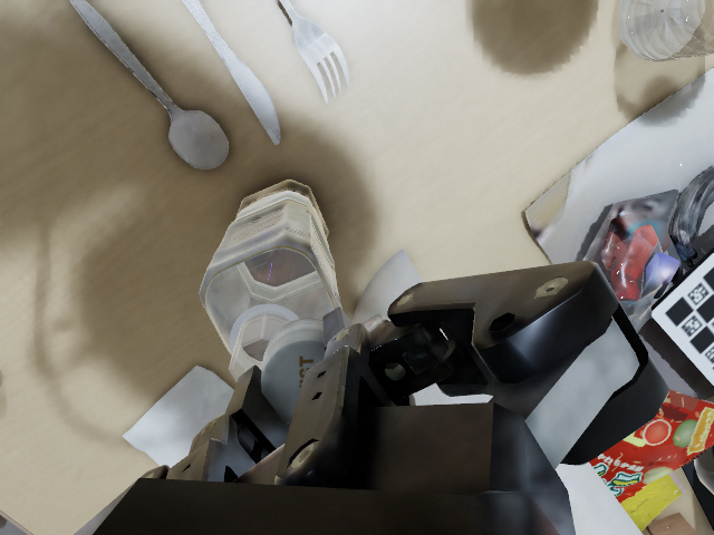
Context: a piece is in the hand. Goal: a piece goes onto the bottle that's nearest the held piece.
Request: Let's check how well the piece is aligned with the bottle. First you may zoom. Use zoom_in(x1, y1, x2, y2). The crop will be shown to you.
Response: zoom_in(150, 210, 450, 510)
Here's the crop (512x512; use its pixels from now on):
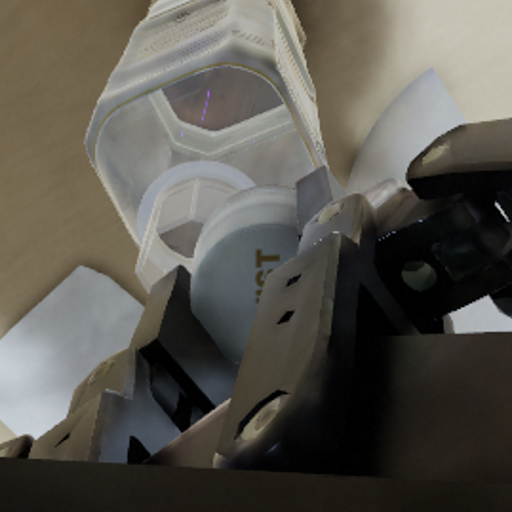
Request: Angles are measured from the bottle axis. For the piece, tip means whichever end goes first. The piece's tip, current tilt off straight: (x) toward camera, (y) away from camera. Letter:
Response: y
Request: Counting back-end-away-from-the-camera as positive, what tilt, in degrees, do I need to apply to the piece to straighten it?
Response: 11 degrees
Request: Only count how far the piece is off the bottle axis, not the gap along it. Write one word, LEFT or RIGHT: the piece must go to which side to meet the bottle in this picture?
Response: LEFT
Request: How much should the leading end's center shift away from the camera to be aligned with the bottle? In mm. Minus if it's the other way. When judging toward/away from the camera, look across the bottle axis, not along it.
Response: 7
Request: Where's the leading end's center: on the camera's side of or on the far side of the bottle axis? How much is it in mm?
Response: Camera's side, 7 mm
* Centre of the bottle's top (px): x=196, y=268
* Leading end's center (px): x=267, y=257
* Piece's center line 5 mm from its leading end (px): x=267, y=265
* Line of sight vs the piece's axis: 19°
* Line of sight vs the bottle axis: 31°
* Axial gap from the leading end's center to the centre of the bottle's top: 6 mm
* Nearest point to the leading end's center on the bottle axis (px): x=194, y=282
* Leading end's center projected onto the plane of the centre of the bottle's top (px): x=267, y=243
